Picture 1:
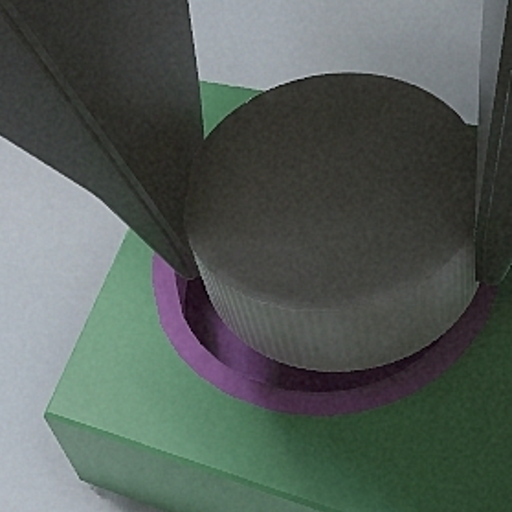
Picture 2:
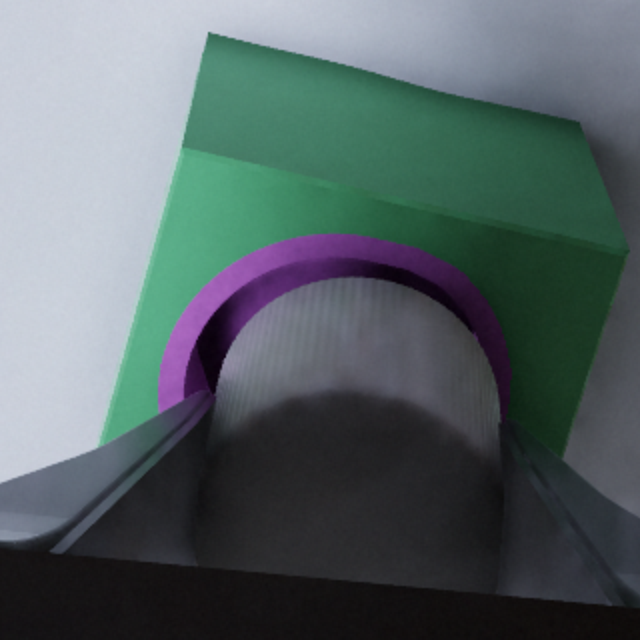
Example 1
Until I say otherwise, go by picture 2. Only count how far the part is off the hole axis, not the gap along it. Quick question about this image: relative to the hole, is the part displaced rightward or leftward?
It's displaced rightward.
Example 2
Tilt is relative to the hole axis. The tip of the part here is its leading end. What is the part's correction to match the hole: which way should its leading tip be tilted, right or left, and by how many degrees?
Left, 5 degrees
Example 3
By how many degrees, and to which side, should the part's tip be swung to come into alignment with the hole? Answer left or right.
5 degrees, left
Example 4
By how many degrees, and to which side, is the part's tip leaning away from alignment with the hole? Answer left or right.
5 degrees, right
